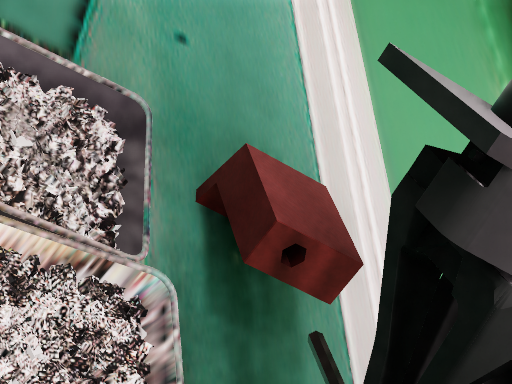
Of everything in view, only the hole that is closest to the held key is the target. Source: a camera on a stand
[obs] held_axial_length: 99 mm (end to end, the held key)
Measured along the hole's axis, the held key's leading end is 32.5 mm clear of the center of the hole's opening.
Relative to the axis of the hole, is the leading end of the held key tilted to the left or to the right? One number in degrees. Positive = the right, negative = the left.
-1
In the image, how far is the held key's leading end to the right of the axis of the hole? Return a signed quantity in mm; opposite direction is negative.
-3.3
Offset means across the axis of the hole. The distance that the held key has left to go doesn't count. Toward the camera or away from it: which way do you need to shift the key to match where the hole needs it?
Toward
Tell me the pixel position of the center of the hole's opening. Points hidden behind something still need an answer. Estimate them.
[293, 255]
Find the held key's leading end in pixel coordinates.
[314, 337]
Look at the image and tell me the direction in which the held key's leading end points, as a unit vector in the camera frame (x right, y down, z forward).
[-0.22, -0.50, 0.84]
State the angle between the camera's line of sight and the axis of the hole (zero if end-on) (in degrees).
37 degrees
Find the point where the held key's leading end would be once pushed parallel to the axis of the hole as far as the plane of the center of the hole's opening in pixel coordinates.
[292, 278]
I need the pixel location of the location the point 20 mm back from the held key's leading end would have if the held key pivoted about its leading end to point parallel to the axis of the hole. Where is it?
[330, 377]
